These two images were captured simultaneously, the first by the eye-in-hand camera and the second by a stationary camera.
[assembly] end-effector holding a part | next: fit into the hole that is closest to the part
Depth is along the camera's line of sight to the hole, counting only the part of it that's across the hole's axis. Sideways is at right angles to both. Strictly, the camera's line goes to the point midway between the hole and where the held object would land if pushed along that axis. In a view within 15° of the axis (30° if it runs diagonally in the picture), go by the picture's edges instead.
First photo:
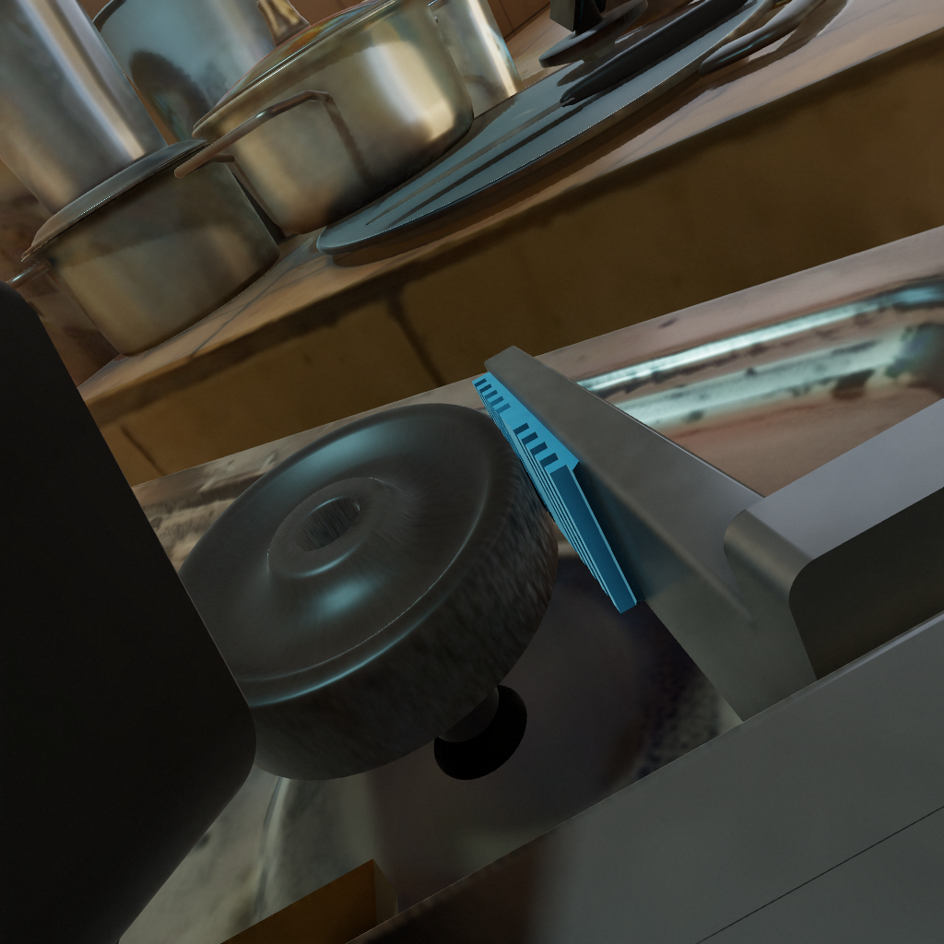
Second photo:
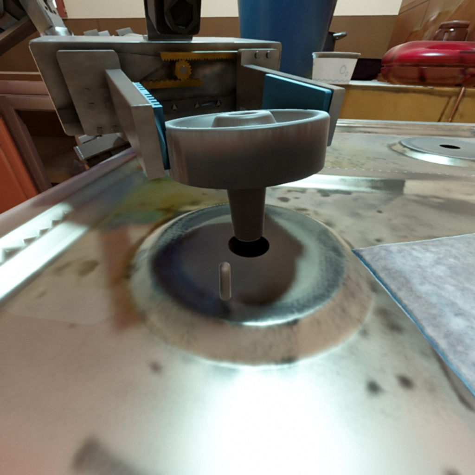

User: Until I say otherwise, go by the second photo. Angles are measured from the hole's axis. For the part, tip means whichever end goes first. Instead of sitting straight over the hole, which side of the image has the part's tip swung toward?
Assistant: Right

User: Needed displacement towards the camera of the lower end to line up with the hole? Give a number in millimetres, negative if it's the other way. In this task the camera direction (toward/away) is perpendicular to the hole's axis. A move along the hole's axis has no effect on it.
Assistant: 0

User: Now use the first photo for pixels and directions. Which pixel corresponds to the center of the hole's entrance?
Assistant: [479, 729]

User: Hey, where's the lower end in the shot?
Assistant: [466, 710]

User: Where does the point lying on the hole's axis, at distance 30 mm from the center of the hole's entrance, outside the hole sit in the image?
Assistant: [403, 636]

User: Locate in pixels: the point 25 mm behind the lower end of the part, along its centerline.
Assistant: [408, 634]

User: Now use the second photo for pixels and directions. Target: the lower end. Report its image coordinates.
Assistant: [248, 234]

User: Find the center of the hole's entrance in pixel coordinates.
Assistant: [248, 244]

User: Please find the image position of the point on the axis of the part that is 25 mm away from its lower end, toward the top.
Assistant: [246, 185]

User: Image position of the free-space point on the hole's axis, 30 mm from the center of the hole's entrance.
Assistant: [251, 189]

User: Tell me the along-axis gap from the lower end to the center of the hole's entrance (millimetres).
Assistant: 6

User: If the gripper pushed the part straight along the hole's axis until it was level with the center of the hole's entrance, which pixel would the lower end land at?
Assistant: [248, 244]

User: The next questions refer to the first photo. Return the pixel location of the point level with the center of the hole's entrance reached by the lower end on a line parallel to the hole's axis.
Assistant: [481, 728]
